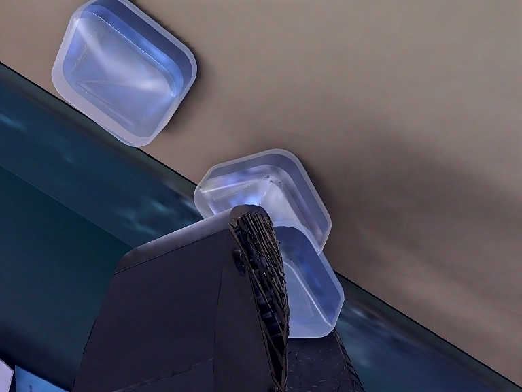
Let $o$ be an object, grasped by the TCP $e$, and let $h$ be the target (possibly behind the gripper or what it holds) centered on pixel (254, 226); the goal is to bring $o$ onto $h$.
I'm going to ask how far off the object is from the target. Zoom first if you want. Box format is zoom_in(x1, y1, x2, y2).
zoom_in(130, 72, 450, 392)
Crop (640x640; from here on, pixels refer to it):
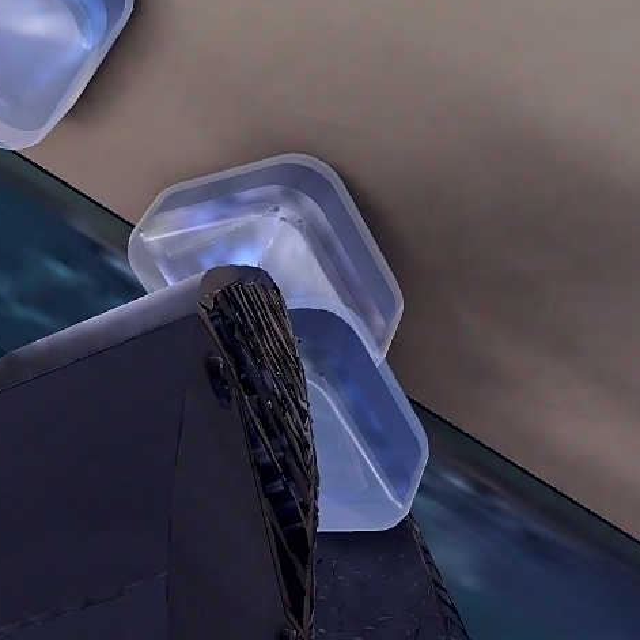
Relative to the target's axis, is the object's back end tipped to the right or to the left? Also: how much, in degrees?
0 deg
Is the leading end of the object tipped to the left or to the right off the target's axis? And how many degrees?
0 deg
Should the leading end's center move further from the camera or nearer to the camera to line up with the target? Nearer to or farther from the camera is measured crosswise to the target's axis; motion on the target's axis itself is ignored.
nearer
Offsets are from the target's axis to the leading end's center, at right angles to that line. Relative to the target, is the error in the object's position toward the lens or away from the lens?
Away from the lens
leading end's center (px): [298, 385]
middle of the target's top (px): [249, 308]
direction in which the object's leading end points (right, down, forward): [0.37, -0.62, 0.69]
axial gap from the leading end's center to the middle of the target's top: 5.9 mm
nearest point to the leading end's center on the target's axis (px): [234, 334]
